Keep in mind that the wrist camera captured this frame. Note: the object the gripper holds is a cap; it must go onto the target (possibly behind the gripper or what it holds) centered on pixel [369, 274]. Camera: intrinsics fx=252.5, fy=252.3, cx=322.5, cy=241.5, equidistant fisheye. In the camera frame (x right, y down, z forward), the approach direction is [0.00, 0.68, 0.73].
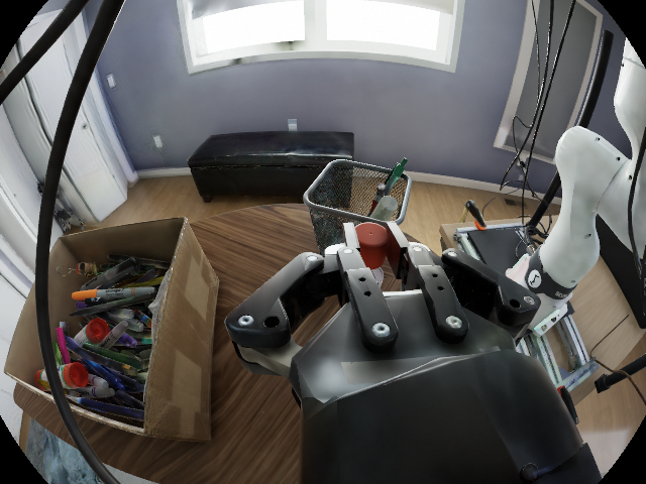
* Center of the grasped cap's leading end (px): (367, 256)
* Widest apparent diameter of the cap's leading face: 36 px
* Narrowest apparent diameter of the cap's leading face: 26 px
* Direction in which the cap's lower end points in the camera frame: [0.01, 0.73, 0.68]
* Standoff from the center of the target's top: 20.1 mm
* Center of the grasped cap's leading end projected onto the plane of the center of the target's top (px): (363, 272)
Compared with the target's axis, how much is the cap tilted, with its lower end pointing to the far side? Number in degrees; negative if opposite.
-3.9
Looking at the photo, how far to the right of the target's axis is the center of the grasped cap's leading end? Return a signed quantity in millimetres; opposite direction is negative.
-4.2
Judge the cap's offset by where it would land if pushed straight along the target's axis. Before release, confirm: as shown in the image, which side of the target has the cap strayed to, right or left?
Left
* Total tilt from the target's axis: 4.3°
